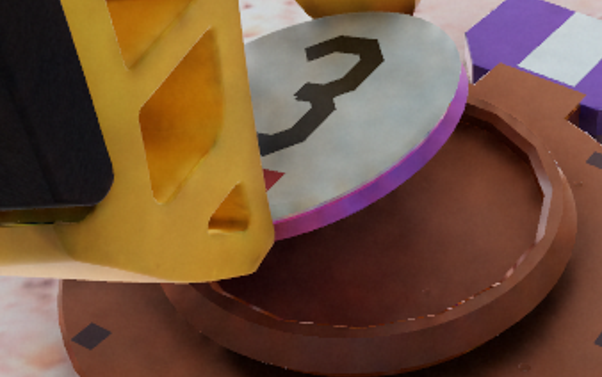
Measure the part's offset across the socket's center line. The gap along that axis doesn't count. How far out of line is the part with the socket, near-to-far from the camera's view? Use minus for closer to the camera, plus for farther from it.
+5.0 mm
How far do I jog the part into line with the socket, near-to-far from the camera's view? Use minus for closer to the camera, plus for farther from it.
-5.0 mm
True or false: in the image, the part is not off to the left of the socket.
False
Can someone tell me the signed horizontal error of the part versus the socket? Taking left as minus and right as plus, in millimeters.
-6.5 mm
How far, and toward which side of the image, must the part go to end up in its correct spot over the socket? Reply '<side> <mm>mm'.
right 6.5mm
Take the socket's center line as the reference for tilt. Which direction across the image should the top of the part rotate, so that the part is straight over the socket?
Right
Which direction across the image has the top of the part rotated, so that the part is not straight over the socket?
Left
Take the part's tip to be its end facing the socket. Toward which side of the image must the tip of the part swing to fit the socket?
Left
